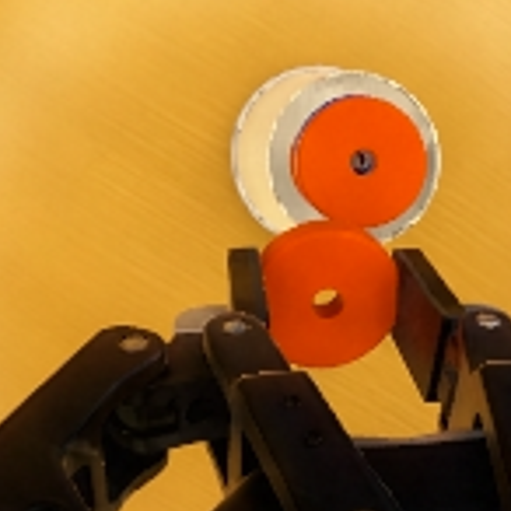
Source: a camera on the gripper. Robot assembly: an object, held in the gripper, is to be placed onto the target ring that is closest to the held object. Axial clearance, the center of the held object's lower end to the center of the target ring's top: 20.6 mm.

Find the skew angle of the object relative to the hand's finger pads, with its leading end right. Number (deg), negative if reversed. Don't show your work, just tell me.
0
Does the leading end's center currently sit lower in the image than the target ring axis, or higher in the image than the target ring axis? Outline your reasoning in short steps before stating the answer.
Leading end at [321, 287], target ring at [363, 162]
Gap along the axis ≈ 20.6 mm
Pushed straight on, it lands at [314, 273]
Its miss has a component of 111.1 px down in the image
Scale that way ≈ 3.57 px/mm
Offset = 111.1 / 3.57 = 31.1 mm
=> lower
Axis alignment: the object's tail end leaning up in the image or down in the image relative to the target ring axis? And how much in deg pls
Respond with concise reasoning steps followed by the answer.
Leading end at [321, 287]
10 mm back along its center line: [328, 304]
If it were straight, that would be at [325, 295]
The difference has a component of 9.3 px down in the image
At about 4.1 px/mm, that's 9.3 / 4.1 = 2.3 mm
Its tail end leans asin(2.3 / 10) = 13° that way, so its leading end points up in the image
=> down, 13°
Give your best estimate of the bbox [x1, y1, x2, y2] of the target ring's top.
[297, 96, 427, 228]
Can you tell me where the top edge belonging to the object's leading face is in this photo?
[325, 217]
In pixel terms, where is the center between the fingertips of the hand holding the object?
[321, 280]
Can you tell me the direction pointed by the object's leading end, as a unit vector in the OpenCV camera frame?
[-0.02, -0.31, 0.95]
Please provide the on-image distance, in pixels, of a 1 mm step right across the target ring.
3.5
